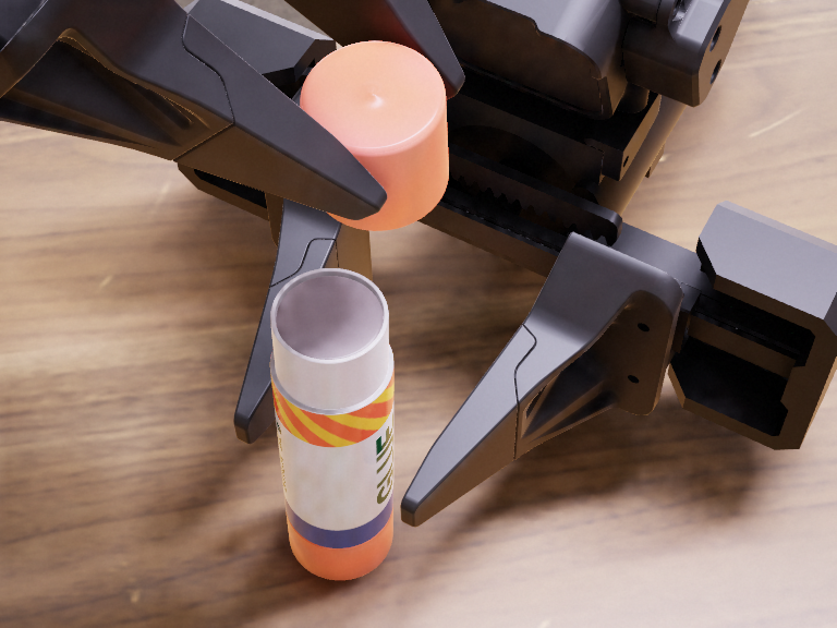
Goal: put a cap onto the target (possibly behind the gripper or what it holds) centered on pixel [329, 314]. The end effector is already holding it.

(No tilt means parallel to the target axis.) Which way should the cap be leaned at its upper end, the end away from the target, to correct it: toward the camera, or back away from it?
Back away from it

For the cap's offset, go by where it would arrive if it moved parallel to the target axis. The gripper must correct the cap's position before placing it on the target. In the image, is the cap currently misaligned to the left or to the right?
To the right

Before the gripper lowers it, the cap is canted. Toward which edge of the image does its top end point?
Left

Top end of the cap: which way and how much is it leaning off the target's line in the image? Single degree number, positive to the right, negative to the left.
-3°

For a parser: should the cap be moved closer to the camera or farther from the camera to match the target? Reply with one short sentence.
It should be moved closer to the camera.

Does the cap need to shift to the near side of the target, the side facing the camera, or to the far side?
near

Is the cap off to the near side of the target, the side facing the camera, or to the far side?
far
